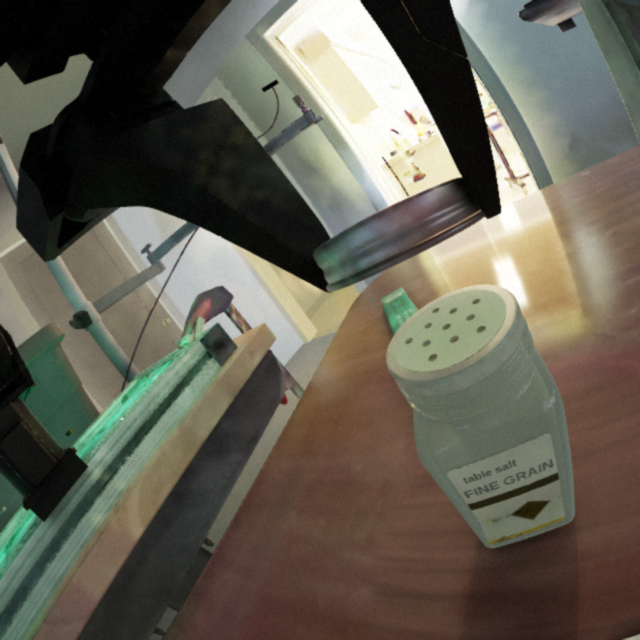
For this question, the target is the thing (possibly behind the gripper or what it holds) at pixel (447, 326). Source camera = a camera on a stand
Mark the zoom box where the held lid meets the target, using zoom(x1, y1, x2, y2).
zoom(260, 180, 550, 470)
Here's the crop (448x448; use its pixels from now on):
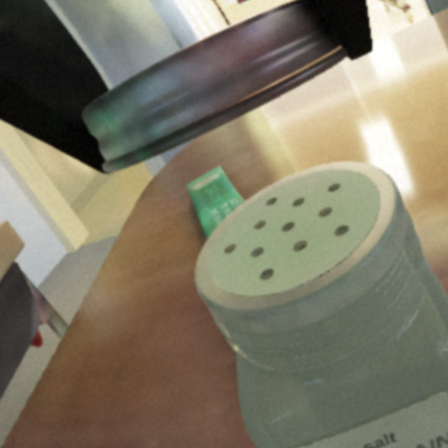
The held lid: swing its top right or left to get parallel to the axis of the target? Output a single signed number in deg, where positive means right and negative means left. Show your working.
Lower end at [228, 110]
10 mm back along its center line: [200, 55]
If it were straight, that would be at [196, 58]
The difference has a component of 5.1 px right
At about 6.18 px/mm, that's 5.1 / 6.18 = 0.8 mm
Its top leans asin(0.8 / 10) = 5° that way, so its lower end points left
So: -5
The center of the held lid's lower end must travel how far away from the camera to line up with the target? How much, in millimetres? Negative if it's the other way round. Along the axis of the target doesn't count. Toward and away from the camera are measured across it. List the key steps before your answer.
Lower end at [228, 110], target at [289, 226]
Gap along the axis ≈ 21.7 mm
Pushed straight on, it lands at [286, 214]
Its miss has a component of 11.7 px away from the camera
Scale that way ≈ 2.8 px/mm
Offset = 11.7 / 2.8 = 4.2 mm
So: -4.2
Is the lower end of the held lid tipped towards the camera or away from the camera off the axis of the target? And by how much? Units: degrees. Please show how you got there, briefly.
Lower end at [228, 110]
10 mm back along its center line: [200, 55]
If it were straight, that would be at [196, 58]
The difference has a component of 1.7 px away from the camera
At about 0.89 px/mm, that's 1.7 / 0.89 = 1.9 mm
Its top leans asin(1.9 / 10) = 11° that way, so its lower end points towards the camera
So: 11° towards
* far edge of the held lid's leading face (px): [222, 105]
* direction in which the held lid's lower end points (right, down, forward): [0.46, 0.88, 0.13]
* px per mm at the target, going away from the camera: 2.9
